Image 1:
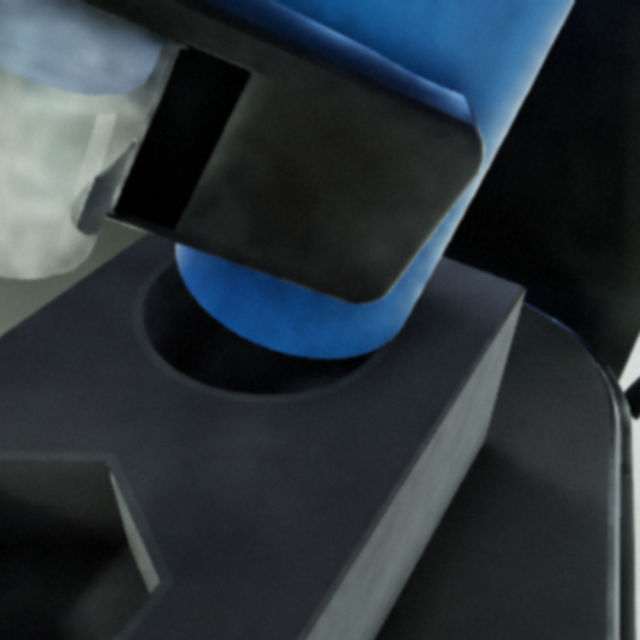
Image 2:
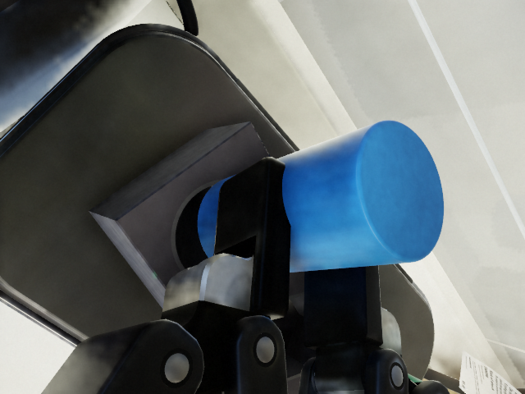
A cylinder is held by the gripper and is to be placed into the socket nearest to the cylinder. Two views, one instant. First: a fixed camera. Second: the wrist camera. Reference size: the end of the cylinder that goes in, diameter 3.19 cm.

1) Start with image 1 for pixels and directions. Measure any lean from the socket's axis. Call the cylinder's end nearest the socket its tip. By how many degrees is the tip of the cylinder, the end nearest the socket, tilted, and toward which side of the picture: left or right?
14° to the left
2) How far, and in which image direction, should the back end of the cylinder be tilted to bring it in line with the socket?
14° to the left
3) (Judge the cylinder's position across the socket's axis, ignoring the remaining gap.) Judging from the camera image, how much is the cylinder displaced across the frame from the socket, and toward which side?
3.8 mm toward the right
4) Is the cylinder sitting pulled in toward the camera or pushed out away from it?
Pulled in toward the camera, 0.7 mm.
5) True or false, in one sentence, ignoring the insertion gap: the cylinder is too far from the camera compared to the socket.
False, it is not too far from the camera.
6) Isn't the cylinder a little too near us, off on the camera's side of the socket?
Yes
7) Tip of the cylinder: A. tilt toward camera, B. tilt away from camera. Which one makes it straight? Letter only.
A
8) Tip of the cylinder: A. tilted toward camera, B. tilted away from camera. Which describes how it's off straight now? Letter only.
B
